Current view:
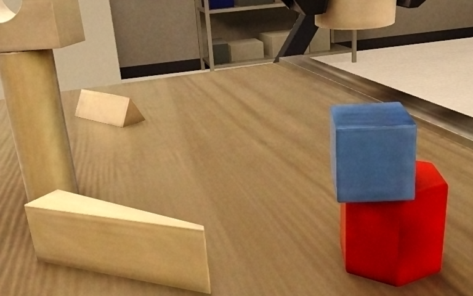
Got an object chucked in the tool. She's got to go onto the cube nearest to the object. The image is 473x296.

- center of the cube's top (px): [370, 113]
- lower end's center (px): [353, 22]
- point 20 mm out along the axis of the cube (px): [371, 59]
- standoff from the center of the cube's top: 32 mm
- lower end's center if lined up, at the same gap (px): [371, 26]
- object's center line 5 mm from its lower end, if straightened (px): [353, 9]
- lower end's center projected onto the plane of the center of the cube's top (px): [353, 105]
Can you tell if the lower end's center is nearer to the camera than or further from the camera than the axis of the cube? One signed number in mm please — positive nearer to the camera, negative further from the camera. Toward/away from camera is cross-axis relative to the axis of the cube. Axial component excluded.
-11
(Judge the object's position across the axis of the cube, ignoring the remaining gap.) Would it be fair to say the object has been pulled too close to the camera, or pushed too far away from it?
pushed
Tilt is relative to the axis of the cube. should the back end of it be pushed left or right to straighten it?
left
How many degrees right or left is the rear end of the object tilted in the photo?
2° right.
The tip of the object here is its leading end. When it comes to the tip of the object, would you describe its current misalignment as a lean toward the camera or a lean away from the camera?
Away
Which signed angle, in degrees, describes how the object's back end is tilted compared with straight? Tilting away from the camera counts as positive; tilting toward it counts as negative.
-2°
